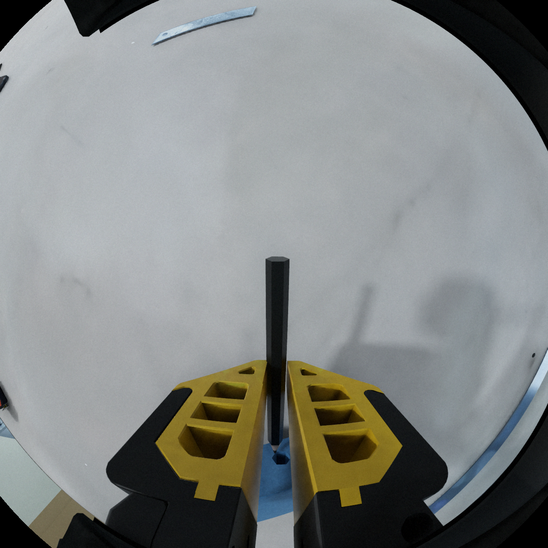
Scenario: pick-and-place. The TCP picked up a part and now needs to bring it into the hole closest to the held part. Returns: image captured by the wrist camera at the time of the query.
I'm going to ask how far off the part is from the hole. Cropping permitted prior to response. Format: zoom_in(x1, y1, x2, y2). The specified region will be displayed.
zoom_in(220, 400, 320, 500)
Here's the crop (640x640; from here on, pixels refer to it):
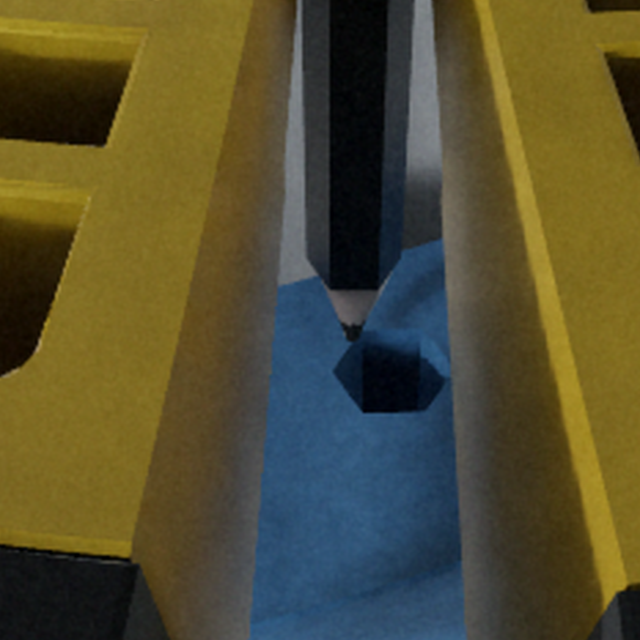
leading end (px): (352, 336)
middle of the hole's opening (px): (393, 370)
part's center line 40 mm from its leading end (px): (357, 47)
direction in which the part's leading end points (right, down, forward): [-0.01, 0.95, 0.30]
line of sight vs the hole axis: 29.6°
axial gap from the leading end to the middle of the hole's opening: 2.3 mm
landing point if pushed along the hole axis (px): (352, 349)
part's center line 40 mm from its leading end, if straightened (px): (350, 46)
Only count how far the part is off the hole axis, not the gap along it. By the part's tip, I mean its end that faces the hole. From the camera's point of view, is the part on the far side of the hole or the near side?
The far side
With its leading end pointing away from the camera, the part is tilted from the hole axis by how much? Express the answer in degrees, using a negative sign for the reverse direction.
0.2
